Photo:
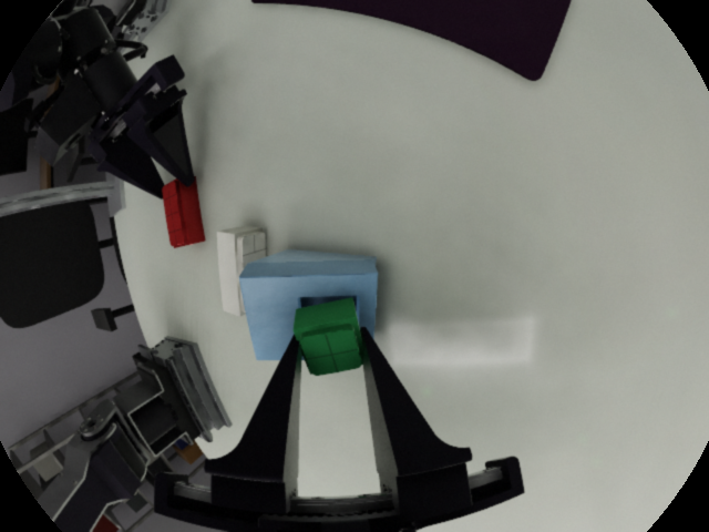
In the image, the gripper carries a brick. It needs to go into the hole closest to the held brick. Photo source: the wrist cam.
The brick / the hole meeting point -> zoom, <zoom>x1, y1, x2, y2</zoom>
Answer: <zoom>250, 270, 370, 390</zoom>
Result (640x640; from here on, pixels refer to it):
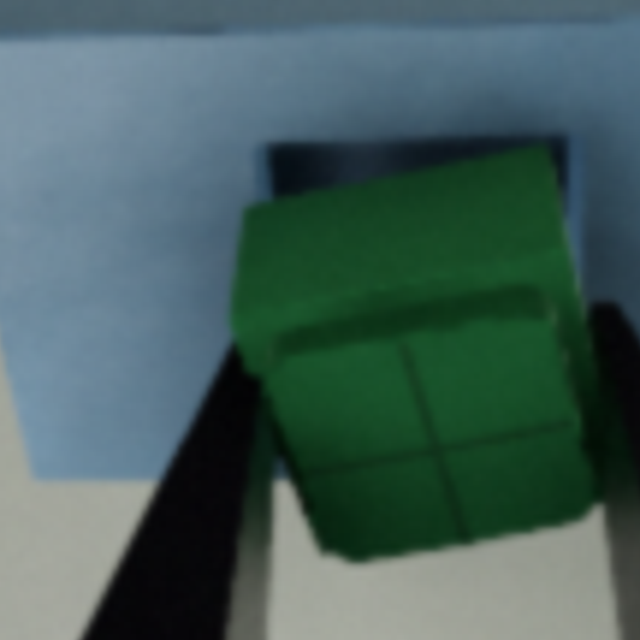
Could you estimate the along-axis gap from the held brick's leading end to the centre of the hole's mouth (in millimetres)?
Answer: 7.0 mm
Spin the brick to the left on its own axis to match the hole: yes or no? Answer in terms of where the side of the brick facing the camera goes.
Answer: No
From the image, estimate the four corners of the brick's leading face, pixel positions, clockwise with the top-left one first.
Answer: [241, 205], [548, 142], [601, 383], [323, 437]
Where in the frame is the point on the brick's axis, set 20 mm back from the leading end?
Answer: [435, 423]
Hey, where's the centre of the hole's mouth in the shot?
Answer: [423, 276]
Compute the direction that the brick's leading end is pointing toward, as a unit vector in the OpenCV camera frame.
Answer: [-0.10, -0.39, 0.92]
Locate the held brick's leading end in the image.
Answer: [428, 300]
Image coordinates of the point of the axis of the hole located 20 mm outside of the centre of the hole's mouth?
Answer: [430, 391]
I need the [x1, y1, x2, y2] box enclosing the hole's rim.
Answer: [251, 132, 585, 403]
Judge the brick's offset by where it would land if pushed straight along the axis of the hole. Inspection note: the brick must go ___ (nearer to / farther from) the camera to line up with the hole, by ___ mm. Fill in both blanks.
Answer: Farther from, 1.7 mm
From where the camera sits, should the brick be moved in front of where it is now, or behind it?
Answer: behind
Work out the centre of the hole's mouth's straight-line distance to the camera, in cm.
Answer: 16.1 cm
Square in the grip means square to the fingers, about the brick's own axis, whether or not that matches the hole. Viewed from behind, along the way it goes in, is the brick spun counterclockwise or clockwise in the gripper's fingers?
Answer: counterclockwise
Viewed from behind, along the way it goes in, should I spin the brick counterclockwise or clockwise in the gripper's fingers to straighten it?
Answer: clockwise
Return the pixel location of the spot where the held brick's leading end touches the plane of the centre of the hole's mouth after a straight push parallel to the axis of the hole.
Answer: [426, 263]
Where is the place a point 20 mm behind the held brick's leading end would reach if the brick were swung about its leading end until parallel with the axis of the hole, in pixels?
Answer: [436, 423]
